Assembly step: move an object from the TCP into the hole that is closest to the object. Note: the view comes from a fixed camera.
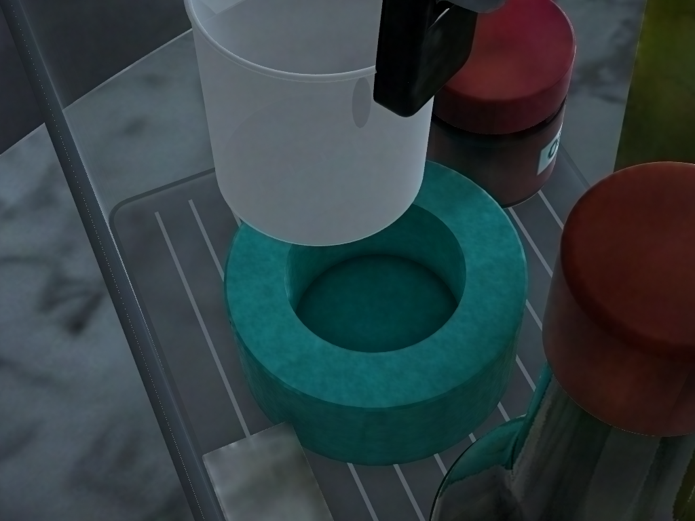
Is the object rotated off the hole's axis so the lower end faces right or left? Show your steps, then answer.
Lower end at (320, 165)
30 mm back along its center line: (318, 62)
If it were straight, that would be at (310, 68)
The difference has a component of 9.3 px right
At about 5.28 px/mm, that's 9.3 / 5.28 = 1.8 mm
Its back end leans asin(1.8 / 30) = 3° that way, so its lower end points left
Answer: Left
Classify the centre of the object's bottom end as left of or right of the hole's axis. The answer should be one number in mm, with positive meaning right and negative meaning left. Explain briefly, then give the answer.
Lower end at (320, 165), hole at (374, 271)
Gap along the axis ≈ 57.6 mm
Pushed straight in, it lands at (334, 303)
Its miss has a component of 42.4 px left
Scale that way ≈ 3.89 px/mm
Offset = 42.4 / 3.89 = 10.9 mm
Answer: -10.9
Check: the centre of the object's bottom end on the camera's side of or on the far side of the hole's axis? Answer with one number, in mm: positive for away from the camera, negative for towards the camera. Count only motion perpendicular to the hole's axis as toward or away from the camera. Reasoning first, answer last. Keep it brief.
Lower end at (320, 165), hole at (374, 271)
Gap along the axis ≈ 57.6 mm
Pushed straight in, it lands at (334, 303)
Its miss has a component of 28.5 px towards the camera
Scale that way ≈ 3.33 px/mm
Offset = 28.5 / 3.33 = 8.6 mm
Answer: -8.6
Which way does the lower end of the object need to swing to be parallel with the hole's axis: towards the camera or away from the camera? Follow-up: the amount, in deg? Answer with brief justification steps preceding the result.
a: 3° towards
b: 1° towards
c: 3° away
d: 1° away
Lower end at (320, 165)
30 mm back along its center line: (318, 62)
If it were straight, that would be at (310, 68)
The difference has a component of 6.6 px away from the camera
At about 3.95 px/mm, that's 6.6 / 3.95 = 1.7 mm
Its back end leans asin(1.7 / 30) = 3° that way, so its lower end points towards the camera
Answer: c
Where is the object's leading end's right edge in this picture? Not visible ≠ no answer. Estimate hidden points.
(423, 161)
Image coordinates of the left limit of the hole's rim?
(283, 278)
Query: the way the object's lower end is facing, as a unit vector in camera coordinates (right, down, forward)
[-0.01, 0.59, 0.81]
